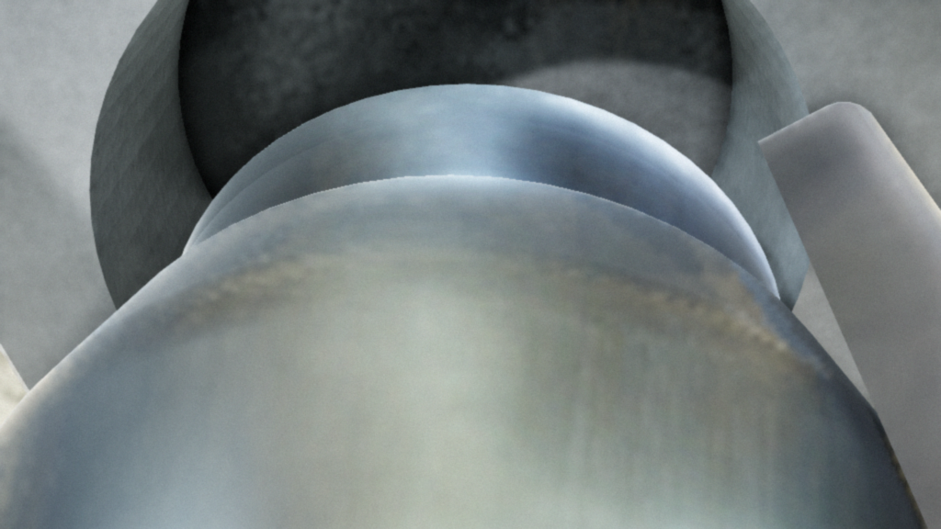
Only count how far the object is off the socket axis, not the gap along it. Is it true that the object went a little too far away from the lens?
Yes

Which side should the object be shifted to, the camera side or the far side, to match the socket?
The camera side, 9.8 mm.

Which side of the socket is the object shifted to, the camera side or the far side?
The far side, 9.8 mm.

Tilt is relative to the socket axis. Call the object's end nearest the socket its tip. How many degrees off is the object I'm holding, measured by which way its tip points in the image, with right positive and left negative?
3°

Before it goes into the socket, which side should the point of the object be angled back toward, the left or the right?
It should be angled back toward the left.

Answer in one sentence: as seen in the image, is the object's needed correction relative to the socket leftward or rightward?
Its needed correction is leftward.

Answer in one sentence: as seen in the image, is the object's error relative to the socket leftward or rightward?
Its error is rightward.
